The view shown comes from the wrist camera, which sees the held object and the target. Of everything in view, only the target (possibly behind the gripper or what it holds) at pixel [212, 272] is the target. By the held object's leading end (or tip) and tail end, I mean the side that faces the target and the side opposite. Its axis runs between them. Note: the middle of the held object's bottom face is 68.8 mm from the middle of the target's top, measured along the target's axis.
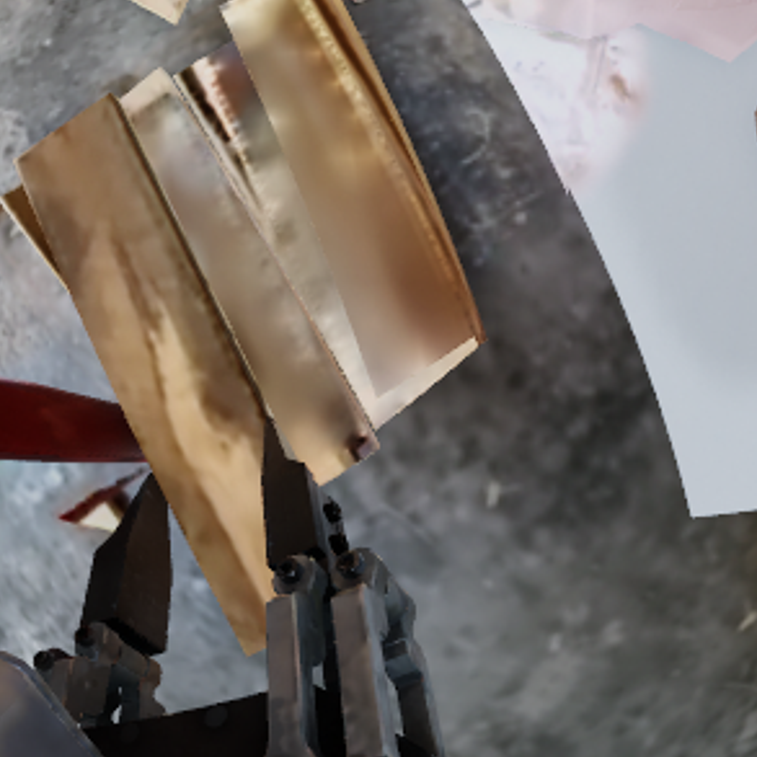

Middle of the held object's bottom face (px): [183, 367]
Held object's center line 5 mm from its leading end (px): [178, 368]
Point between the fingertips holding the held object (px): [213, 450]
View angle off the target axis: 23°
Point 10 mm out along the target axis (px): [203, 269]
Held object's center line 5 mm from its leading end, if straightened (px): [177, 367]
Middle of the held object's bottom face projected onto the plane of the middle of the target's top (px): [252, 364]
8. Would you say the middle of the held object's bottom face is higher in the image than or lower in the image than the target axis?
Lower
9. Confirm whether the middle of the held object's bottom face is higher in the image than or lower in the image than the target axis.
Lower
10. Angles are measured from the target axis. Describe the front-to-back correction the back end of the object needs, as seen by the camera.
Leaning away from the camera
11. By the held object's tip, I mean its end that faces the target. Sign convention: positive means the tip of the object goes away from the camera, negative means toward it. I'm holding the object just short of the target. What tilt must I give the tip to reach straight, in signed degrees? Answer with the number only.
-4
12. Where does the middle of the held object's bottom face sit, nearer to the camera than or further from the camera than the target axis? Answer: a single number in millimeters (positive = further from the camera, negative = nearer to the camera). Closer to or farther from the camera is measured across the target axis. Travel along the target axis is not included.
-24.9
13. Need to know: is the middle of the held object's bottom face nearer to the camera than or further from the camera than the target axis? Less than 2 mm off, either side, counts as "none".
Nearer
